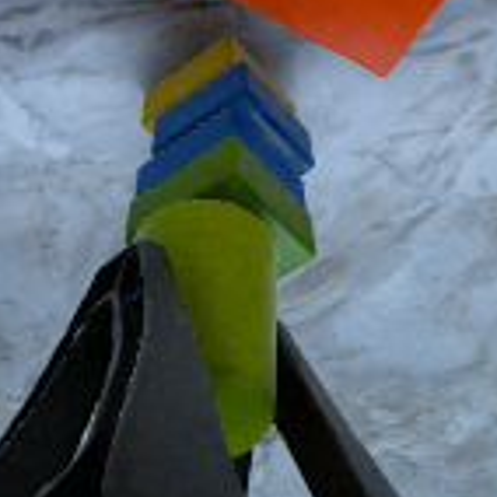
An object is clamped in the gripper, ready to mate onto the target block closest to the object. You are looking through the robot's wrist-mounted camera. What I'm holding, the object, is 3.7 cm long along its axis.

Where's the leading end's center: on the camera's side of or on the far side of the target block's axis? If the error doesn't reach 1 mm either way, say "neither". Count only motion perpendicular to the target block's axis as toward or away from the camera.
Camera's side

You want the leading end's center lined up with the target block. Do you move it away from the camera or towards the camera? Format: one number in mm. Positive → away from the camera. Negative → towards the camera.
3

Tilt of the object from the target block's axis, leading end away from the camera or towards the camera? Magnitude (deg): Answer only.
Towards, 5 deg

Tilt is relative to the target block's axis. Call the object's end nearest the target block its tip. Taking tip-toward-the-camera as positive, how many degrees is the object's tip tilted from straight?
5 degrees

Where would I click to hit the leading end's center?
[205, 249]

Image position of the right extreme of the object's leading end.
[277, 252]

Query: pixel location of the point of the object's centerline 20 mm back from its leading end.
[196, 331]

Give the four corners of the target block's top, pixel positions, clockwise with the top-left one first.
[120, 246], [233, 171], [320, 257], [211, 323]

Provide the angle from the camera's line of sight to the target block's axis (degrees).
41 deg

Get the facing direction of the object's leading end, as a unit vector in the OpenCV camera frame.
[-0.01, -0.59, 0.81]

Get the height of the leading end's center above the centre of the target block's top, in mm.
3 mm

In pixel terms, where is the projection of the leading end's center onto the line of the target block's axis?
[222, 262]

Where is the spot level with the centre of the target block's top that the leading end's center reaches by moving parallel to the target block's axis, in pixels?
[206, 239]

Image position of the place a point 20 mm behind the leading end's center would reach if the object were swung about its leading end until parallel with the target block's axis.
[204, 325]
